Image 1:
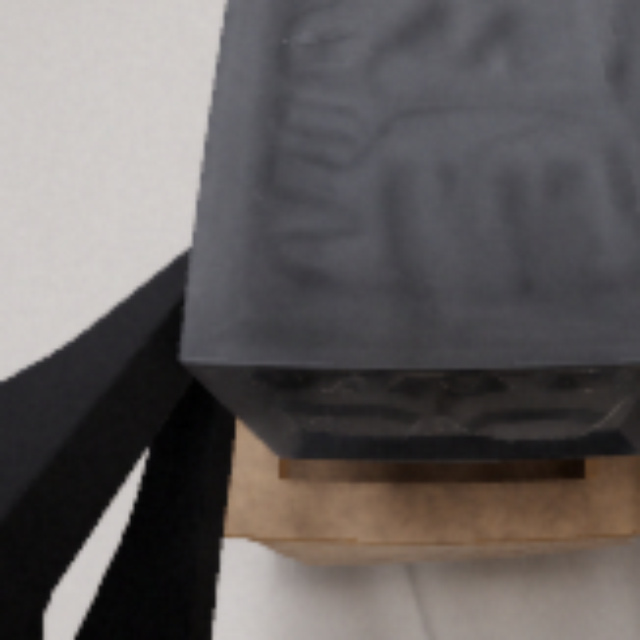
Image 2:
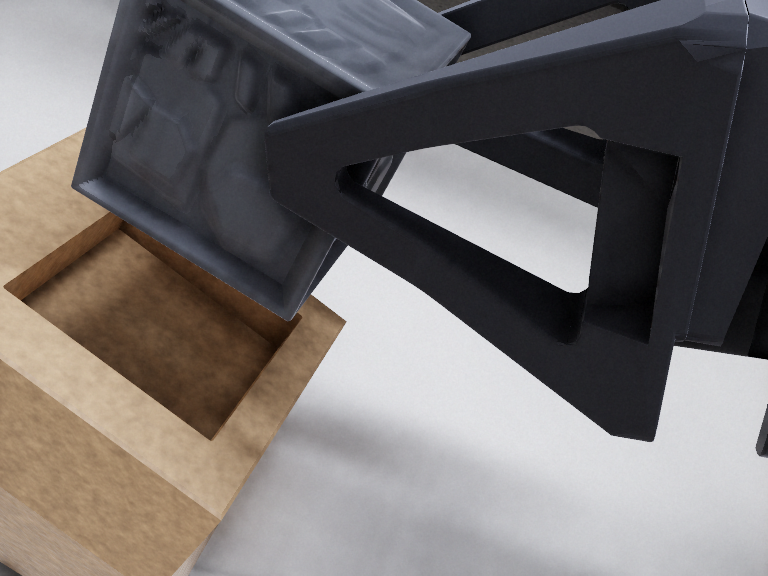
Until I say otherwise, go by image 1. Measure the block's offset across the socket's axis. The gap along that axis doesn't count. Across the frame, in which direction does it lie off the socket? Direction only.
right
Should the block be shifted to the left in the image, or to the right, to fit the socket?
It should be shifted to the left.
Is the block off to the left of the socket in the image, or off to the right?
It's off to the right.
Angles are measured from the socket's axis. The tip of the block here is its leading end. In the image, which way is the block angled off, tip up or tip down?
Tip down
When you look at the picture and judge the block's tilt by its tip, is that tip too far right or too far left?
The tip is too far right.
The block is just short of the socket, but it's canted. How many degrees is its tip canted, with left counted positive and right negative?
-4°
